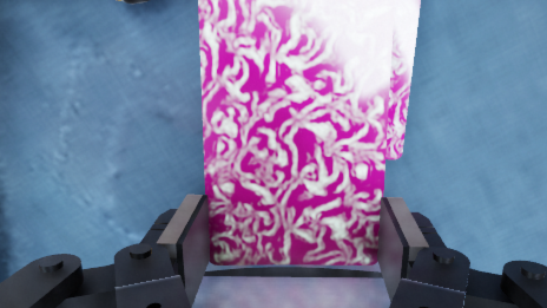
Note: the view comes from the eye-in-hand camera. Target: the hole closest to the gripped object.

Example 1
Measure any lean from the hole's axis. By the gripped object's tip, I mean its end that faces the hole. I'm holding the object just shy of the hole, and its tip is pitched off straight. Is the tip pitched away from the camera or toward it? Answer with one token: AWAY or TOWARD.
TOWARD
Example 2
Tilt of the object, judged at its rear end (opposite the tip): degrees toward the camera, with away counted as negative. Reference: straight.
-5.7°
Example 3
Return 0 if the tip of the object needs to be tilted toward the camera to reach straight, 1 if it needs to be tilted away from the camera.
1
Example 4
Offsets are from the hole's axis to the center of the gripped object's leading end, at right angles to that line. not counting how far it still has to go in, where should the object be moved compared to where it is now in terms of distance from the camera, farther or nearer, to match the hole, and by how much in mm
farther, 4.4 mm
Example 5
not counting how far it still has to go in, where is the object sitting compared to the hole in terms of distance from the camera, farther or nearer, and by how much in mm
nearer, 4.4 mm
